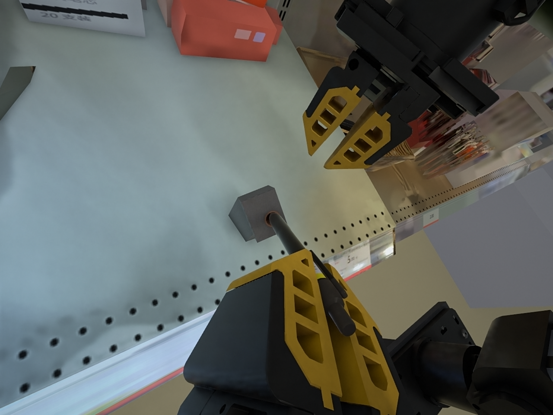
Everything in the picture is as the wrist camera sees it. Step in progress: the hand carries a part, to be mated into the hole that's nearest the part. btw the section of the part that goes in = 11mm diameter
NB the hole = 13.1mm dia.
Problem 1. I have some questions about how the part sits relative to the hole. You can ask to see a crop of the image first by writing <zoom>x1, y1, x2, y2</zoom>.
<zoom>230, 160, 330, 260</zoom>
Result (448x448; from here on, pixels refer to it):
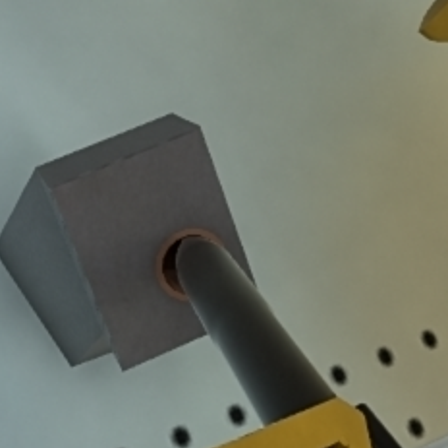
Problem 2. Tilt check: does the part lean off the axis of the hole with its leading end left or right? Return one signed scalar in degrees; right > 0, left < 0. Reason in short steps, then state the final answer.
Leading end at (188, 244)
50 mm back along its center line: (246, 328)
If it were straight, that would be at (260, 313)
The difference has a component of 13.6 px left
At about 5.81 px/mm, that's 13.6 / 5.81 = 2.3 mm
Its rear end leans asin(2.3 / 50) = 3° that way, so its leading end points right
Answer: 3
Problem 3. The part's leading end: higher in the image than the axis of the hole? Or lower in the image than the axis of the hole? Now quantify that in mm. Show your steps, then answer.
Leading end at (188, 244), hole at (192, 265)
Gap along the axis ≈ 1.2 mm
Pushed straight in, it lands at (186, 242)
Its miss has a component of 22.6 px up in the image
Scale that way ≈ 4.58 px/mm
Offset = 22.6 / 4.58 = 4.9 mm
Answer: Higher, 4.9 mm
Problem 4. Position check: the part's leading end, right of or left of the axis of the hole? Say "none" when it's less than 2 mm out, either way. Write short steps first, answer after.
Leading end at (188, 244), hole at (192, 265)
Gap along the axis ≈ 1.2 mm
Pushed straight in, it lands at (186, 242)
Its miss has a component of 5.3 px left
Scale that way ≈ 4.57 px/mm
Offset = 5.3 / 4.57 = 1.2 mm
Answer: none
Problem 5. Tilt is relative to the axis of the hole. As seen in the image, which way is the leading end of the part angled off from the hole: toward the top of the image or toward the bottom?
top
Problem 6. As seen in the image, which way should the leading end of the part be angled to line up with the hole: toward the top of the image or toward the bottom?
bottom
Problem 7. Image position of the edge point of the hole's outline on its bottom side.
(192, 295)
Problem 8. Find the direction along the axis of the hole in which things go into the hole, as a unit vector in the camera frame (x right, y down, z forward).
[-0.26, -0.20, 0.95]
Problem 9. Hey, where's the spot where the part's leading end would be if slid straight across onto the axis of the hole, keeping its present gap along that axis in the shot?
(193, 266)
